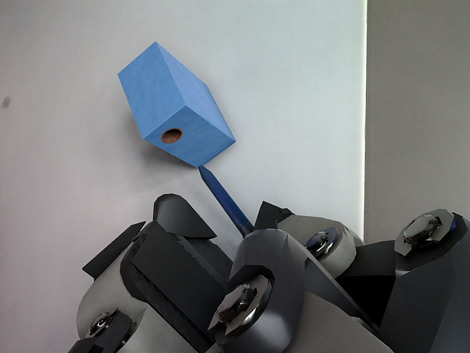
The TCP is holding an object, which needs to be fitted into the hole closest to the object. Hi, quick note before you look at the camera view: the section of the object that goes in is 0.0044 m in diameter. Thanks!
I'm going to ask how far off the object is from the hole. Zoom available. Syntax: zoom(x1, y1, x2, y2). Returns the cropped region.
zoom(120, 90, 290, 260)
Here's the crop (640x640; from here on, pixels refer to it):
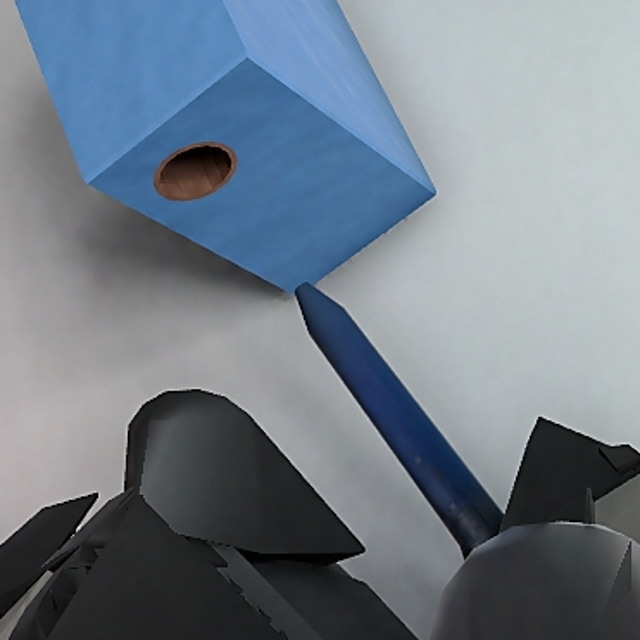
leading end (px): [301, 287]
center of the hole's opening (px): [195, 172]
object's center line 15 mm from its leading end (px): [399, 418]
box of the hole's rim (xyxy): [159, 146, 231, 197]
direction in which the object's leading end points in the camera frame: [-0.59, -0.76, 0.29]
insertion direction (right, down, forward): [-0.39, -0.78, 0.48]
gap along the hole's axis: 17 mm
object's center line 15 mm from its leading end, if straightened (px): [363, 425]
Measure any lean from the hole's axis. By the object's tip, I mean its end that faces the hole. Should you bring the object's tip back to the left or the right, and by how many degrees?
The right, 12°
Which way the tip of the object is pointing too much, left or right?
It points too much to the left.
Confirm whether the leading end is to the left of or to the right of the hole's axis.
right
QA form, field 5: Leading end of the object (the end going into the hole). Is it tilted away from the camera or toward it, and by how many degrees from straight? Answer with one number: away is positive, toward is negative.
-11°
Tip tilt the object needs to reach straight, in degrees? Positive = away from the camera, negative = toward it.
+11°
